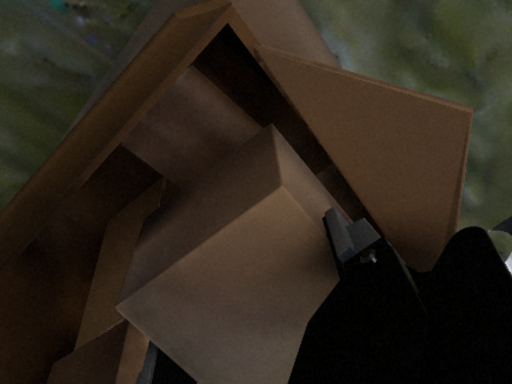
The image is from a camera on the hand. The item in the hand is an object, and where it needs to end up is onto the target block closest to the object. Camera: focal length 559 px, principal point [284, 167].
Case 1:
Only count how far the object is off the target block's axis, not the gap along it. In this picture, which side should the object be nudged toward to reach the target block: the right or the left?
It should be nudged toward the left.

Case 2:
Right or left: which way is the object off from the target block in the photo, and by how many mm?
Right, 28 mm

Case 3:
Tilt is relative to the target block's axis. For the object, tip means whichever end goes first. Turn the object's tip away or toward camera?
toward

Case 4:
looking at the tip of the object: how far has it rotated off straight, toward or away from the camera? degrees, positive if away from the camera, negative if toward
+14.1°

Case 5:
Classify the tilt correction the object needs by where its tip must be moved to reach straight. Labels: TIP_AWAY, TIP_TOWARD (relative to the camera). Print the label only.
TIP_TOWARD

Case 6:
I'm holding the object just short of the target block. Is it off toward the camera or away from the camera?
It's off toward the camera.

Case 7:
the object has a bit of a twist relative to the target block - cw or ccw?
cw

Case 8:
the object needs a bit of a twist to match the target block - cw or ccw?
ccw

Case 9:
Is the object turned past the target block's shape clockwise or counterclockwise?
clockwise
